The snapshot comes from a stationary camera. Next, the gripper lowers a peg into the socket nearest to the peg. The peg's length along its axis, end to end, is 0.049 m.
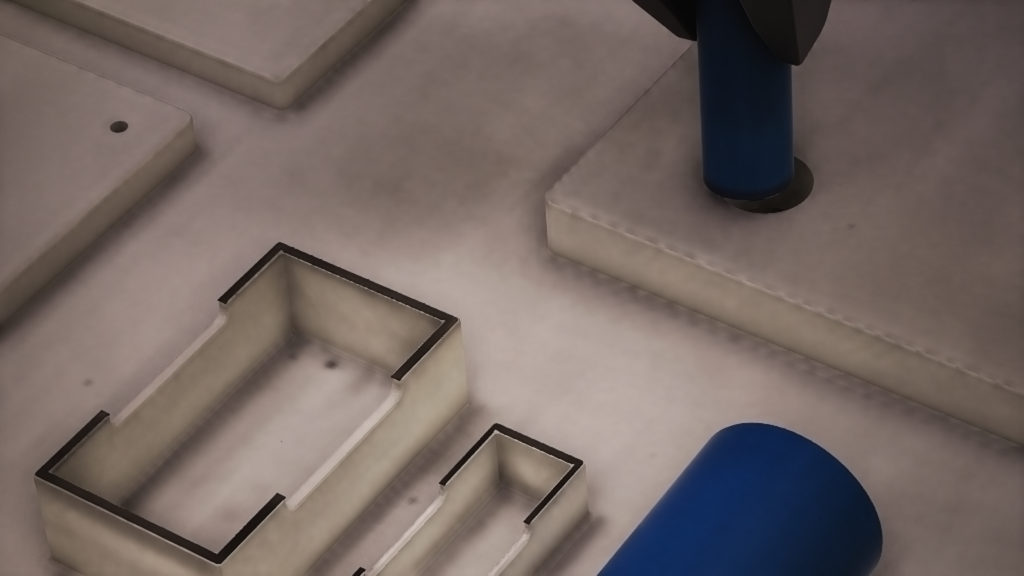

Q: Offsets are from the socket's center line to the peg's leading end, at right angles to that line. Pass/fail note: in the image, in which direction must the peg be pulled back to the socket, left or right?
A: Right
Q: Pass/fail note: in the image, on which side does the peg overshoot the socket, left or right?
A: Left
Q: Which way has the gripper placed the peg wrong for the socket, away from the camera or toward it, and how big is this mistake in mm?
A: Toward the camera, 1 mm.
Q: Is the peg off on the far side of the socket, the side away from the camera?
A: No
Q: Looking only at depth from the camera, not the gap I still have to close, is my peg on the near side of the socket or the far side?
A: It's on the near side.
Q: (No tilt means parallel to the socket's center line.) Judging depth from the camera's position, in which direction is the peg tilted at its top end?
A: Away from the camera's position
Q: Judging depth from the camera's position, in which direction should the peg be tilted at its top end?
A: Toward the camera's position
